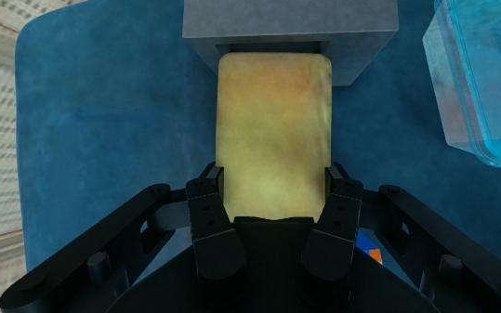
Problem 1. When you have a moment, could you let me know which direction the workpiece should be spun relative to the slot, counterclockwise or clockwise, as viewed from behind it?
Counterclockwise

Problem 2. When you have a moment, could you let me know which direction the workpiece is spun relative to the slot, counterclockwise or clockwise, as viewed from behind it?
Clockwise

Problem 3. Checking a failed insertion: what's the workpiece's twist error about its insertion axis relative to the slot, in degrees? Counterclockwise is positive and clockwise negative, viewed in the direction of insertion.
-4°

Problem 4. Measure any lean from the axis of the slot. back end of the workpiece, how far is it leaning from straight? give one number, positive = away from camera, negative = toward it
+4°
